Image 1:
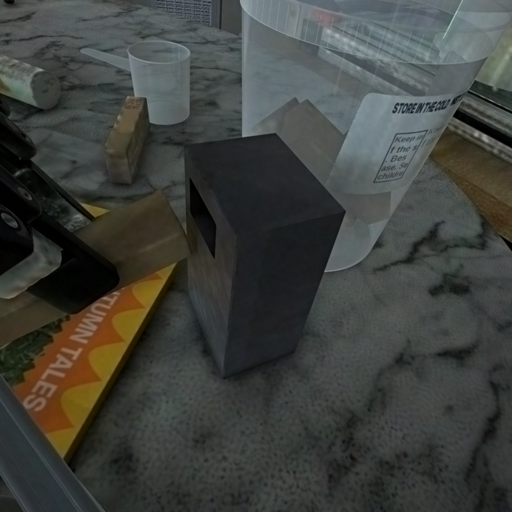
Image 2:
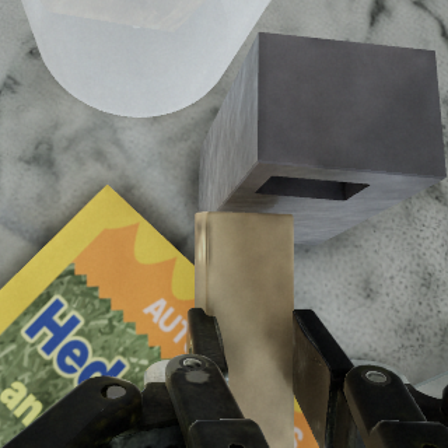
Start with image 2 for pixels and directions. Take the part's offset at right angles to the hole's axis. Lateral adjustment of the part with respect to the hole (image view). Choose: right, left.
Right
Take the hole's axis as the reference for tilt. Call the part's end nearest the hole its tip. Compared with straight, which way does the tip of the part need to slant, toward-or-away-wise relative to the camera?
Away from the camera
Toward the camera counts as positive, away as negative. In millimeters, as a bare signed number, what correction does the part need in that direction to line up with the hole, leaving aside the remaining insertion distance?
8
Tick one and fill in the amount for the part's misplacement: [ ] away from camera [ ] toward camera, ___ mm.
Away from camera, 8 mm
